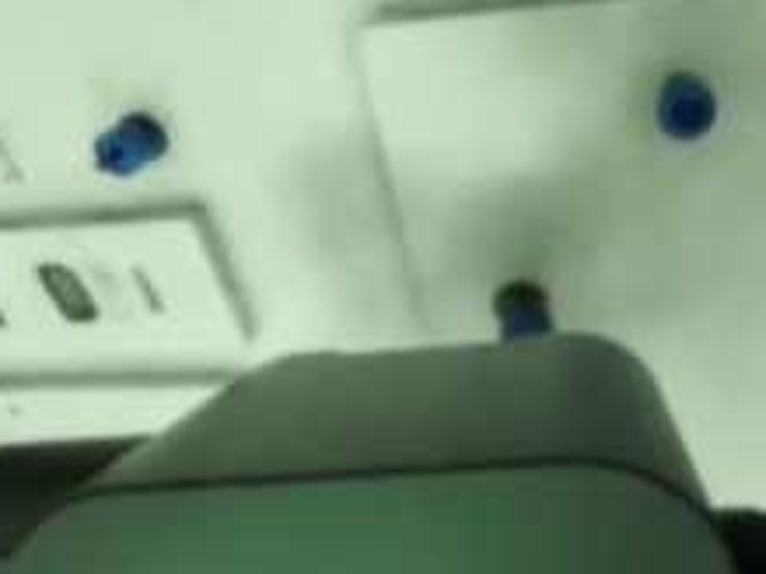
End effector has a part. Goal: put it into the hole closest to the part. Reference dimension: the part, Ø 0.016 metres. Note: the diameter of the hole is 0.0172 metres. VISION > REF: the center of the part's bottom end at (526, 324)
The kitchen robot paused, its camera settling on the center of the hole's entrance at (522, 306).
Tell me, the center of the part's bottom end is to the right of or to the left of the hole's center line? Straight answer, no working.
right
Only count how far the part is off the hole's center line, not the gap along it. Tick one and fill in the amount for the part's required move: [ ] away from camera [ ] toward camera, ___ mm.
Toward camera, 4 mm
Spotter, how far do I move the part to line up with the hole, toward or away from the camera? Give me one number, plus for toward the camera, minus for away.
+4 mm
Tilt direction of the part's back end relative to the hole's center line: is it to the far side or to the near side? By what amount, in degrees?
far side, 4 degrees
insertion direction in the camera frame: [0.12, -0.57, 0.81]
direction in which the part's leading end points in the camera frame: [0.02, -0.64, 0.77]
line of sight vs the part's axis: 42 degrees
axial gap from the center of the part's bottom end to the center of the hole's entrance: 3 mm
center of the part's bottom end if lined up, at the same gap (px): (521, 313)
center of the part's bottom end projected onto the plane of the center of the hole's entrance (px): (528, 318)
